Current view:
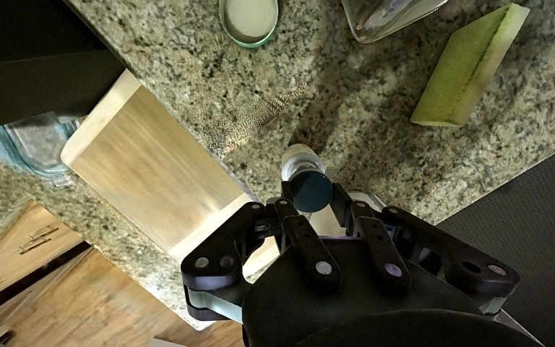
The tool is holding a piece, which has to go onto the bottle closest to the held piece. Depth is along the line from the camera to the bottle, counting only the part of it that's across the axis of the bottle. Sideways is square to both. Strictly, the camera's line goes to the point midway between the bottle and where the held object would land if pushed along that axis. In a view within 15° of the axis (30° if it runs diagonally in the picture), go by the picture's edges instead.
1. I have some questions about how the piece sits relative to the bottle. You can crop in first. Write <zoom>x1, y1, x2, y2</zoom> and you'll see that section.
<zoom>270, 130, 370, 230</zoom>
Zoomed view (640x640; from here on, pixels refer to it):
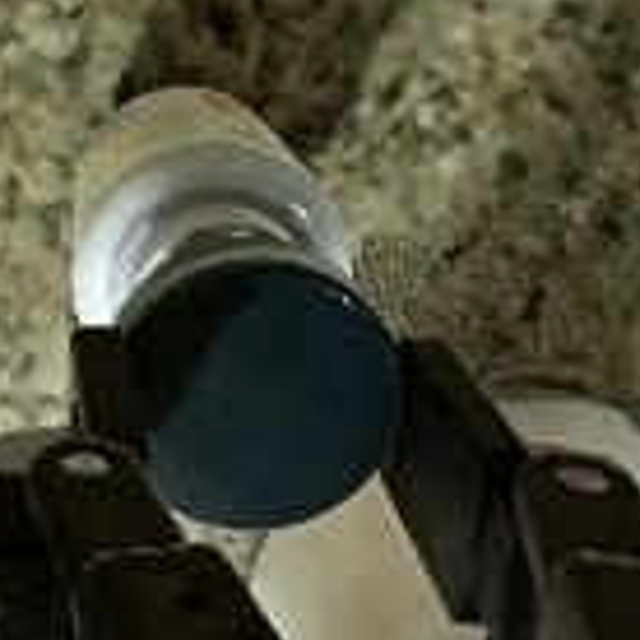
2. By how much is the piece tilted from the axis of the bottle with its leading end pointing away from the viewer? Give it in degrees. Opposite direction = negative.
-4
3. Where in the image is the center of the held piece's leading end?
x=242, y=367
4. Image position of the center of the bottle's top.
x=225, y=318
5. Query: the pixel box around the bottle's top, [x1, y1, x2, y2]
[127, 223, 324, 410]
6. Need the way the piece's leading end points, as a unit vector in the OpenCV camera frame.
[0.02, -0.34, 0.94]
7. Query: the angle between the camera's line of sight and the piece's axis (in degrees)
25
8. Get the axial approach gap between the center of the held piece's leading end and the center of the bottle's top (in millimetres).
22
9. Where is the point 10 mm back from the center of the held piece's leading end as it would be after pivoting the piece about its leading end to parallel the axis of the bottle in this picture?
x=251, y=392
